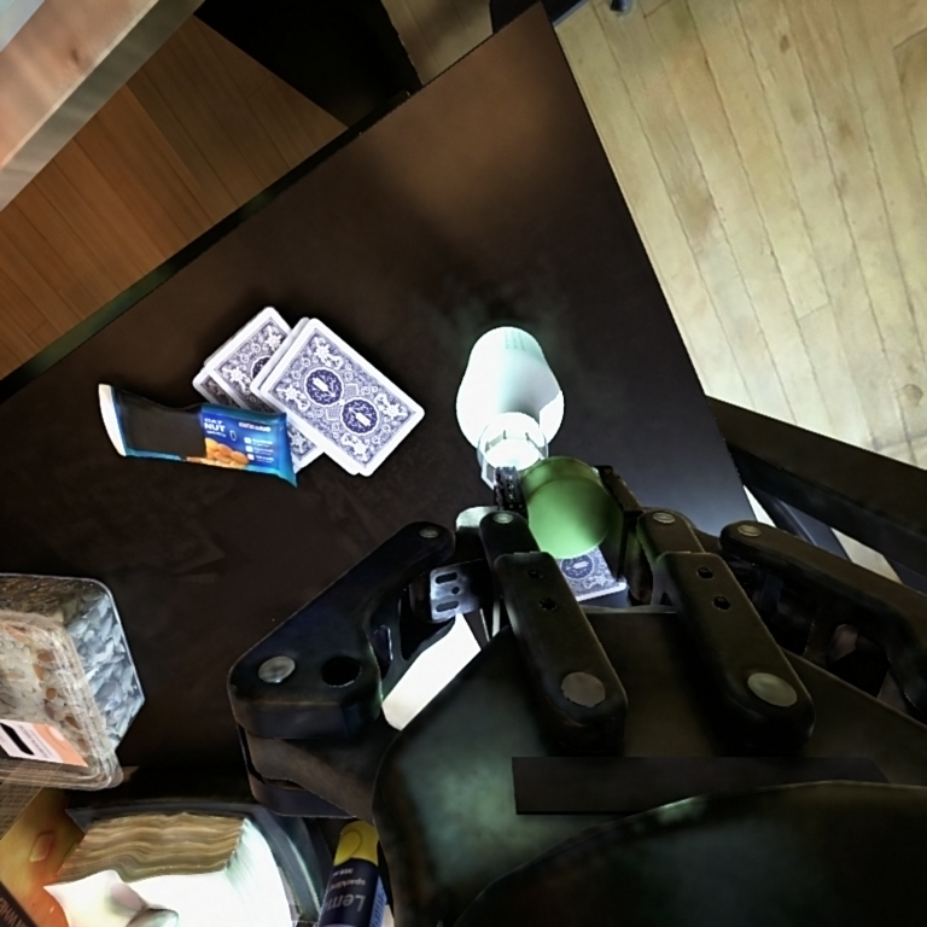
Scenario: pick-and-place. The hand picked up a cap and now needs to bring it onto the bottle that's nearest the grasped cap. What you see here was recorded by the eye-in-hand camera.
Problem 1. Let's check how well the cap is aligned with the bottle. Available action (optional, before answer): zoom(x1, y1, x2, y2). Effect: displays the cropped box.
zoom(380, 350, 650, 620)
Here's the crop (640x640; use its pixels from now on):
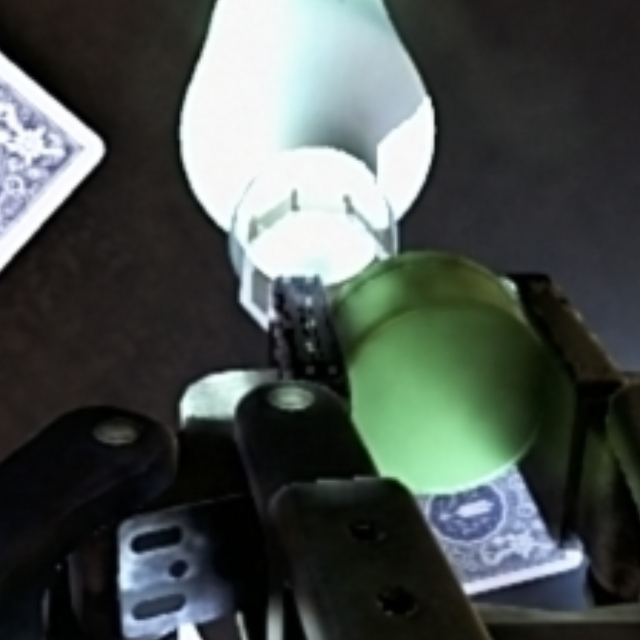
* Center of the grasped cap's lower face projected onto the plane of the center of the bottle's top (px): (410, 308)
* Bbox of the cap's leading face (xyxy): [317, 251, 522, 435]
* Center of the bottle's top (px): (315, 280)
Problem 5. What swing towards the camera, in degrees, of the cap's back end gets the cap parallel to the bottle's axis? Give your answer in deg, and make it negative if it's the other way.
-2
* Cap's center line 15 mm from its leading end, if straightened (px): (432, 403)
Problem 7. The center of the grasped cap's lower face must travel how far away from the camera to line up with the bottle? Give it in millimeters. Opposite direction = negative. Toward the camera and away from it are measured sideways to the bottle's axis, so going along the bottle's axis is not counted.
-6.5
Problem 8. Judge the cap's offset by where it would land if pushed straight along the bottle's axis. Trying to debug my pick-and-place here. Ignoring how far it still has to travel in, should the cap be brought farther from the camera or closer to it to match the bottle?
Closer
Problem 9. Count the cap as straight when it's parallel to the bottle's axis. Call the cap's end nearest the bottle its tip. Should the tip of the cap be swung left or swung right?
It should be swung right.
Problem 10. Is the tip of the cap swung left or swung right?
It's swung left.
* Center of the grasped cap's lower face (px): (419, 346)
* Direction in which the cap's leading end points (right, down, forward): [0.00, -0.37, 0.93]
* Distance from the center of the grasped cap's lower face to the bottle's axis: 14.3 mm
